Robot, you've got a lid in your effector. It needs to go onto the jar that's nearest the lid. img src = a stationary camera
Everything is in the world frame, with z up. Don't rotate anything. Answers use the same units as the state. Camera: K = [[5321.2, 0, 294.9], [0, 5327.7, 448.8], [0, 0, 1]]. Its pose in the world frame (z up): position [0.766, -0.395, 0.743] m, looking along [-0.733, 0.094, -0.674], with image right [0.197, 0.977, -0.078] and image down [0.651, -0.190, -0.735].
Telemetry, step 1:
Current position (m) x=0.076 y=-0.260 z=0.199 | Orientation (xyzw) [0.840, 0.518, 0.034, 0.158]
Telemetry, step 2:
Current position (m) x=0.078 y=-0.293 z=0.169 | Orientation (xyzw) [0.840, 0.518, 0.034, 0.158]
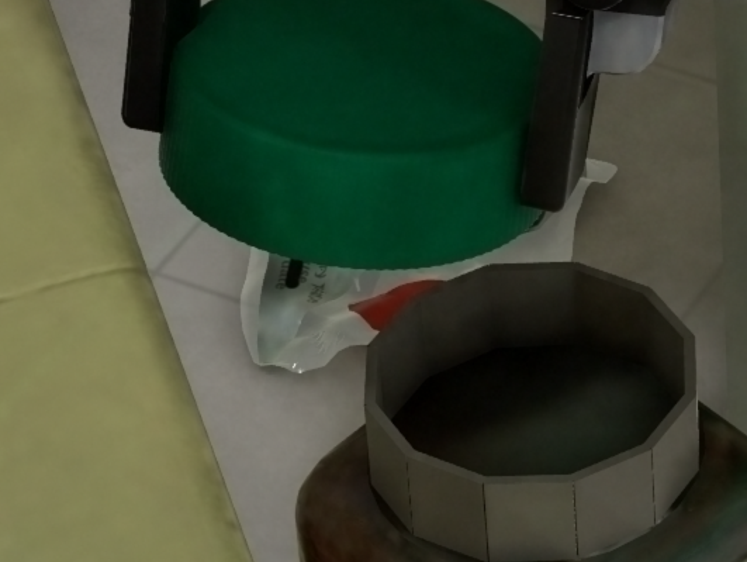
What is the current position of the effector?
x=0.078 y=-0.293 z=0.169

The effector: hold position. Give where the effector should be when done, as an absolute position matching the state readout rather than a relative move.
x=0.078 y=-0.293 z=0.169

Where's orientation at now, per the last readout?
[0.840, 0.518, 0.034, 0.158]

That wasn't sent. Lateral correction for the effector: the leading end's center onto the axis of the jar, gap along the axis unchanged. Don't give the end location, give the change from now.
x=0.004 y=0.027 z=0.000
